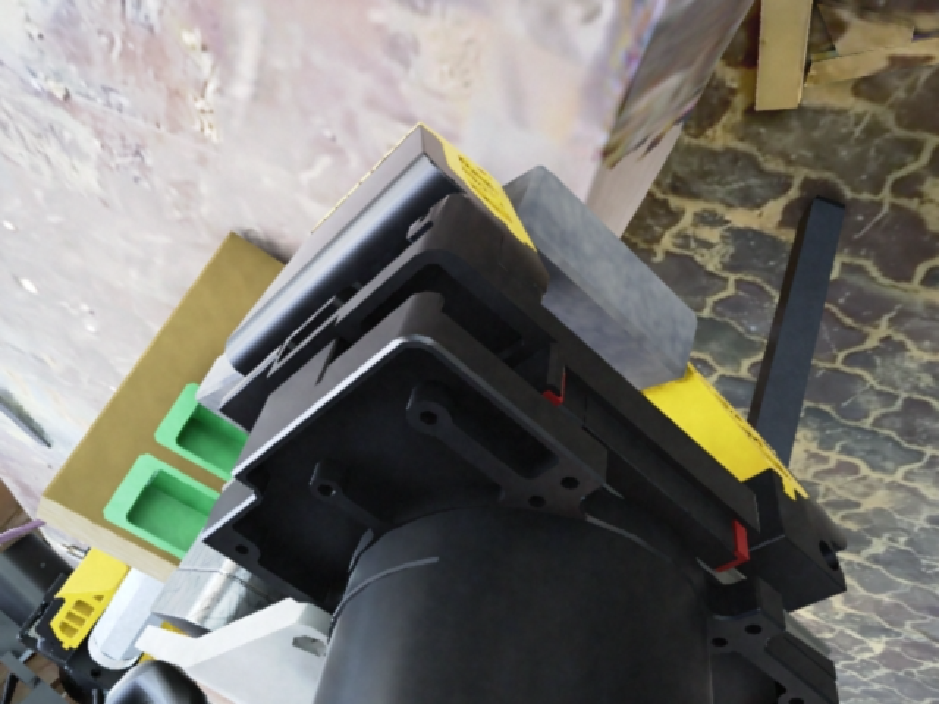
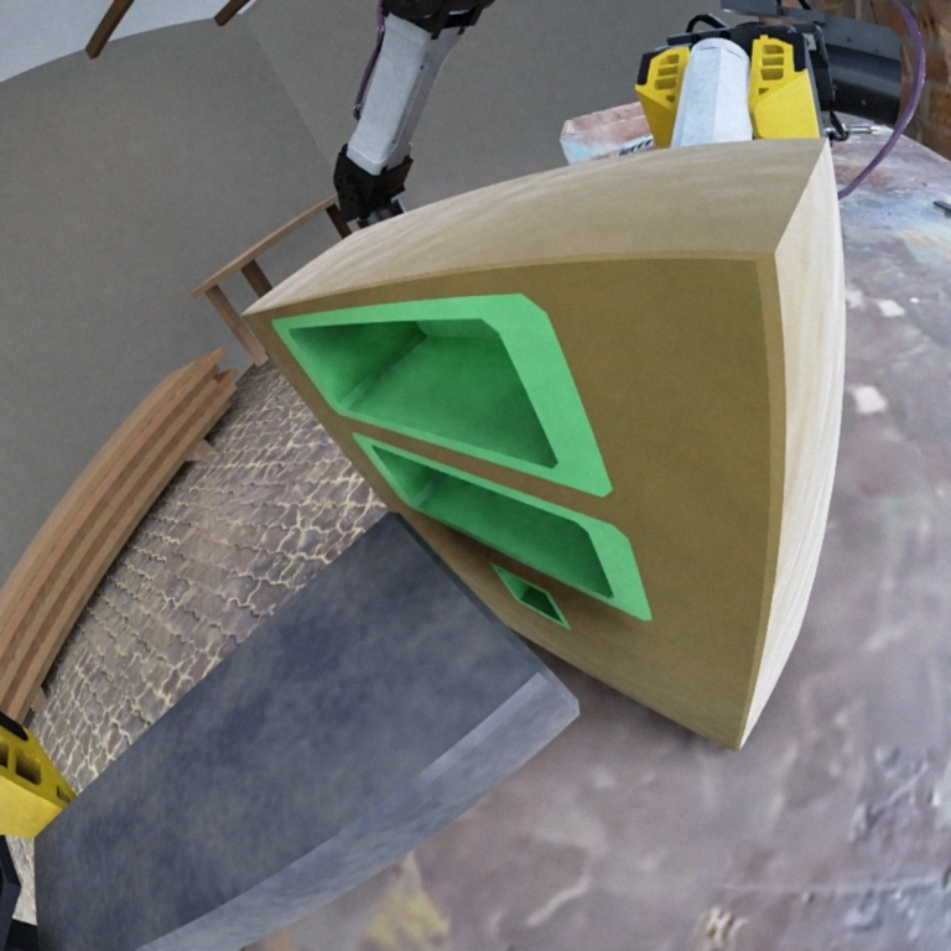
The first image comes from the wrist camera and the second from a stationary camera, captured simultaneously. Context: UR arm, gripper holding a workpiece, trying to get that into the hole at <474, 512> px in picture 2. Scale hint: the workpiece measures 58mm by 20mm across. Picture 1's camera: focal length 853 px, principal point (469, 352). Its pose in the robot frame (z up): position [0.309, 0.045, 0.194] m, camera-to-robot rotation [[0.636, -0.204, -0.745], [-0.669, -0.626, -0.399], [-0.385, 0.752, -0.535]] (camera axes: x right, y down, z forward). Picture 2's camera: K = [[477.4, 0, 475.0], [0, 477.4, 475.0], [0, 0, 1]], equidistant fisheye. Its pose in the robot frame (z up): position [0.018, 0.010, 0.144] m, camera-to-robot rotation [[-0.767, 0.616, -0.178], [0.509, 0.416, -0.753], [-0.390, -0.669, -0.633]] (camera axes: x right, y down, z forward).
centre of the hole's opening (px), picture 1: (257, 458)
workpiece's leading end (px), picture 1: (268, 420)
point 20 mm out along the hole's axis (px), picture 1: (271, 445)
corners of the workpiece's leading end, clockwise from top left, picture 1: (218, 355), (339, 440), (317, 483), (190, 399)
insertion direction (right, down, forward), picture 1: [-0.46, 0.34, 0.82]
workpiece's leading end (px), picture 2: (476, 596)
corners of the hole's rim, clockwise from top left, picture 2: (368, 443), (585, 525), (616, 601), (414, 504)
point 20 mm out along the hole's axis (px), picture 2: (405, 591)
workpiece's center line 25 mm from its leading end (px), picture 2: (382, 679)
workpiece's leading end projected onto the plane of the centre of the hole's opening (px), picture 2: (512, 553)
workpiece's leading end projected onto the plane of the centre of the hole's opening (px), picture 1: (260, 429)
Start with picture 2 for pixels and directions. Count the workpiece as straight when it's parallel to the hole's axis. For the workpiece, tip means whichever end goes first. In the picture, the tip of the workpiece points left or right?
right
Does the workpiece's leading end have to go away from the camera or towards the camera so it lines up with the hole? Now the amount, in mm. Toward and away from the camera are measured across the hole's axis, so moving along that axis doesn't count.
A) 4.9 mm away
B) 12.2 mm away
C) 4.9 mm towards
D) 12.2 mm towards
C
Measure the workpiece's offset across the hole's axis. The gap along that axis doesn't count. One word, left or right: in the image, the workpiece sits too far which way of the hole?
right
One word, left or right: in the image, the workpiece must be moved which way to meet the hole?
left
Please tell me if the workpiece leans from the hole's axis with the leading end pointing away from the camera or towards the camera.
towards
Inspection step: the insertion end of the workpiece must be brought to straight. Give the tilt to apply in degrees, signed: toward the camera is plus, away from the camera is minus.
-9°
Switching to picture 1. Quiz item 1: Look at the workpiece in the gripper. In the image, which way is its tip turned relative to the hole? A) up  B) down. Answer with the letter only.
A
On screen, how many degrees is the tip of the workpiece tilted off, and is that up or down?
3°, up
